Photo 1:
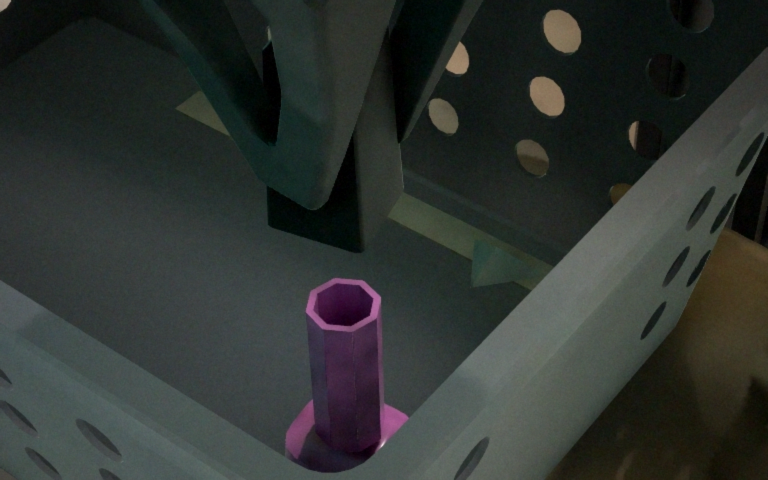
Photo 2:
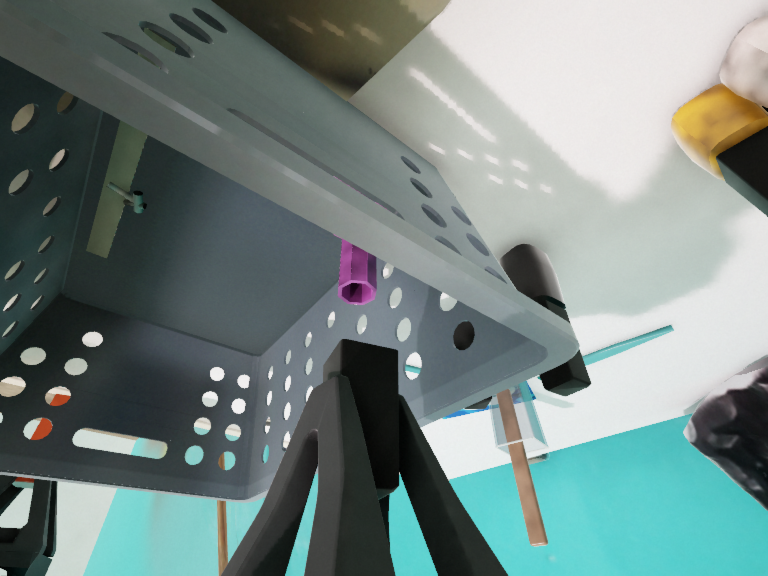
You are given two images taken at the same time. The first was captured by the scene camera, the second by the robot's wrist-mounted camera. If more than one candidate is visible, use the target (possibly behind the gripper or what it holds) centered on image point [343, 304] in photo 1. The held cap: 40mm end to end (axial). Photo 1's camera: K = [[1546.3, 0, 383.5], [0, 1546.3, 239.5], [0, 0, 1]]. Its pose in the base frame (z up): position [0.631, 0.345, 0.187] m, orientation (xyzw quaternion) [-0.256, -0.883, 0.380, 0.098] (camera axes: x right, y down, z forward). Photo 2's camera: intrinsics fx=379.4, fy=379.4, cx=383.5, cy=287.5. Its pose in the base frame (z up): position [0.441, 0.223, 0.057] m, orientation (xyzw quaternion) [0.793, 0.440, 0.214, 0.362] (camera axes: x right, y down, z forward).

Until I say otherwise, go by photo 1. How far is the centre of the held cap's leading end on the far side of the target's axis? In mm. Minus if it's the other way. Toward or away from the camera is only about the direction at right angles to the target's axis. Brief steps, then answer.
Photo 1: leading end at [336, 205], target at [343, 304]
Photo 2: leading end at [359, 359], target at [356, 293]
Let g be the gap along the axis, d the offset away from photo 1's camera, and s the offset to the right in photo 1
s ≈ -0.3 mm
In photo 1 it looks 18.2 mm out along the axis: 0.69 g + 0.72 d = 18.2
In photo 2 it looks 1.7 mm across the axis (right is positive): -0.99 d - 0.13 s = 1.7
Solving: g = 28.1 mm, d = -1.7 mm
Answer: -1.7
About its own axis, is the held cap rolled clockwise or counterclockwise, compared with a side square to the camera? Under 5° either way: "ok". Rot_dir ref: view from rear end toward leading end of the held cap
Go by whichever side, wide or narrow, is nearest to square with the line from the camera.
Clockwise
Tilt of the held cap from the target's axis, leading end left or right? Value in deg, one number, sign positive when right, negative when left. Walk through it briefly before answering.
Leading end at [336, 205]
10 mm back along its center line: [333, 165]
If it were straight, that would be at [334, 164]
The difference has a component of 0.2 px left
At about 5.57 px/mm, that's 0.2 / 5.57 = 0.0 mm
Its rear end leans asin(0.0 / 10) = 0° that way
Answer: 0
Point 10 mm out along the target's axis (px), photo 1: [341, 268]
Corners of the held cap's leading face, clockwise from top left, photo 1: [312, 159], [406, 186], [362, 255], [264, 225]
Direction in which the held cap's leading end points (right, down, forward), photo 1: [0.02, 0.71, 0.70]
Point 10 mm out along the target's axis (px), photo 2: [356, 314]
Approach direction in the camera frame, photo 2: [-0.02, -0.76, 0.65]
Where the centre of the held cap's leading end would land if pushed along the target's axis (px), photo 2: [361, 293]
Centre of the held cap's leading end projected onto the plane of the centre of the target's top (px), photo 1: [342, 310]
